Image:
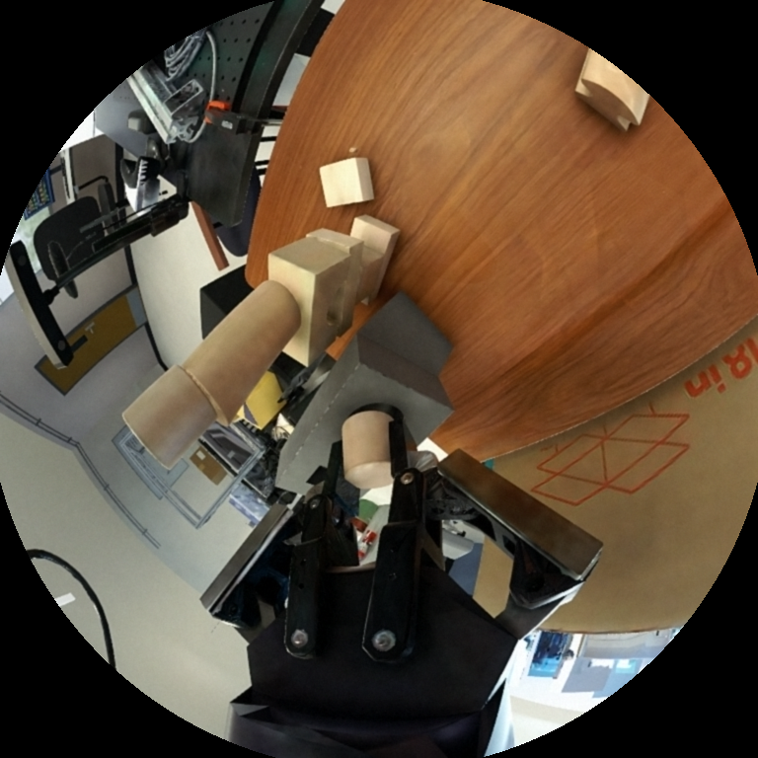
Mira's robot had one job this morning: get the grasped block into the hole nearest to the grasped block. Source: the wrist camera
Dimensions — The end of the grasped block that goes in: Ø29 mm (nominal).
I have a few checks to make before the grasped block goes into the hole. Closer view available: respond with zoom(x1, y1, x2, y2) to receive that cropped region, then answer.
zoom(310, 380, 430, 500)
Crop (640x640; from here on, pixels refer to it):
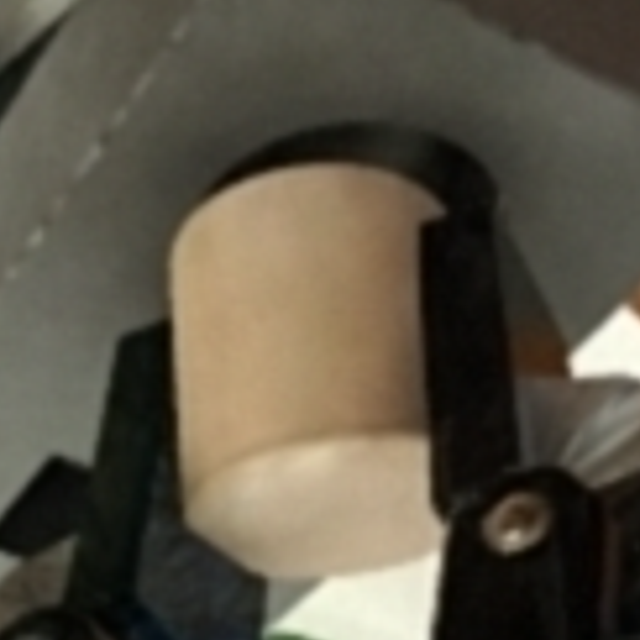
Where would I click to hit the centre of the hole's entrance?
[349, 244]
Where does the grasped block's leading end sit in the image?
[312, 252]
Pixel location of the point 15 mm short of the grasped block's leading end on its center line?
[328, 377]
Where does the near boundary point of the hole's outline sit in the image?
[334, 123]
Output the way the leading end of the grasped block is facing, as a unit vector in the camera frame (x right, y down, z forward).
[-0.13, -0.68, 0.72]
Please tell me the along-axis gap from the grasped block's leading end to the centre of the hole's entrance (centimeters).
0.27
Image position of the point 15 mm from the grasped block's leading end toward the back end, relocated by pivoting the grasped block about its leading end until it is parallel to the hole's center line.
[326, 364]
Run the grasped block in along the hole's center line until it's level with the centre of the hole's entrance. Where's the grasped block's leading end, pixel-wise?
[310, 233]
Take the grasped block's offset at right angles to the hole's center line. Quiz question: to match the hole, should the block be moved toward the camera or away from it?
Away from it
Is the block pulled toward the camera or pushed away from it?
pulled
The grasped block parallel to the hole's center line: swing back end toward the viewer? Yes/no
yes
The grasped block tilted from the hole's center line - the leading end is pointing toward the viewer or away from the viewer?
toward
